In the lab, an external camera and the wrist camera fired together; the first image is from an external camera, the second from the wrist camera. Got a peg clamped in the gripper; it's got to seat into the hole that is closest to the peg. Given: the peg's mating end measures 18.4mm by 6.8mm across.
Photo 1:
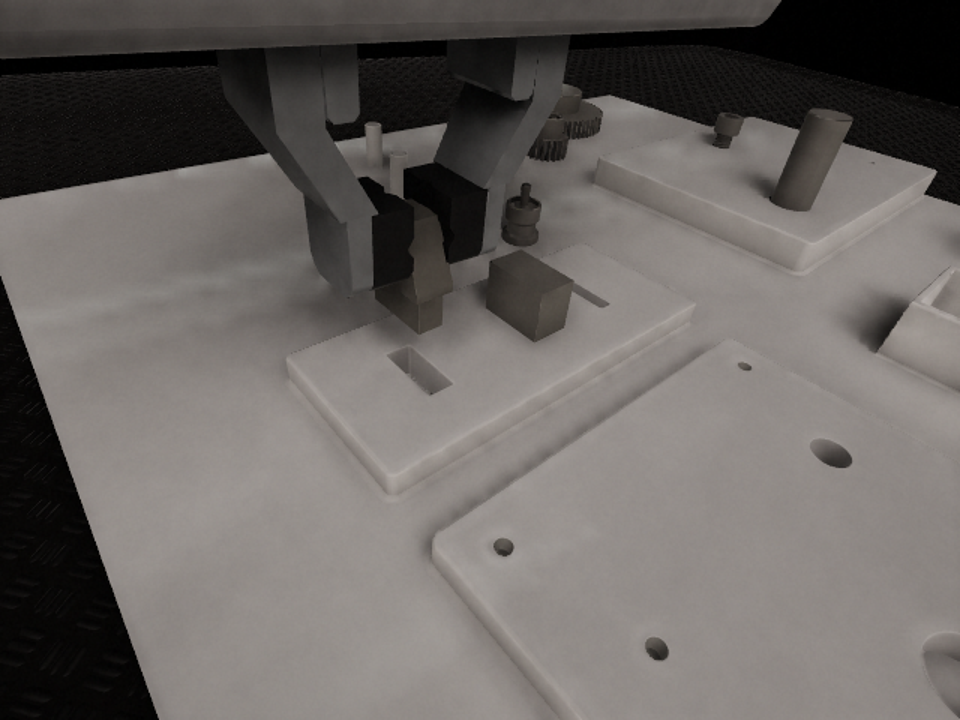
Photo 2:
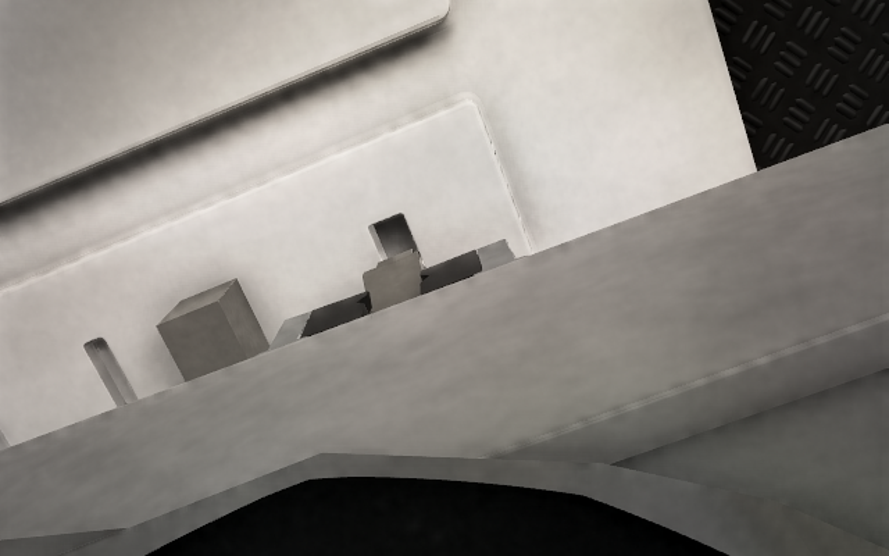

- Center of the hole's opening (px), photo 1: [418, 368]
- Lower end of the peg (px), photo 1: [407, 311]
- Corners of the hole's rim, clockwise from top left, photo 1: [385, 354], [409, 344], [454, 383], [429, 395]
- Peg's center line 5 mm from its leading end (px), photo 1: [407, 293]
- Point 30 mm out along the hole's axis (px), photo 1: [419, 265]
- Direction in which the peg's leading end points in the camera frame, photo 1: [-0.08, 0.77, 0.63]
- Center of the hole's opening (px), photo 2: [403, 263]
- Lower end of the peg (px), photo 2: [414, 301]
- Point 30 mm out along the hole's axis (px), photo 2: [402, 308]
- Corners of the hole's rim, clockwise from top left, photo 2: [366, 226], [402, 212], [439, 300], [404, 313]
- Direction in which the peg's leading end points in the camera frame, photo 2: [-0.04, -0.26, 0.96]
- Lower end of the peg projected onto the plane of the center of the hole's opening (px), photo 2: [413, 278]
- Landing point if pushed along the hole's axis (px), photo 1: [408, 362]

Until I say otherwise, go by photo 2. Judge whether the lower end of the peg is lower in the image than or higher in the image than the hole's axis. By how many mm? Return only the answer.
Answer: Lower, 3 mm

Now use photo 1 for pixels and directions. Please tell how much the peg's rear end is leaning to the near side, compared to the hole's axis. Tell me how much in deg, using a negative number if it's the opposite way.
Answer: -0.3

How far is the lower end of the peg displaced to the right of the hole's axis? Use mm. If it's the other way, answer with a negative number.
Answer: -3

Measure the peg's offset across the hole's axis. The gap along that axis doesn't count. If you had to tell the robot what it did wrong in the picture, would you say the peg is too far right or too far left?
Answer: I'd say it's too far left.
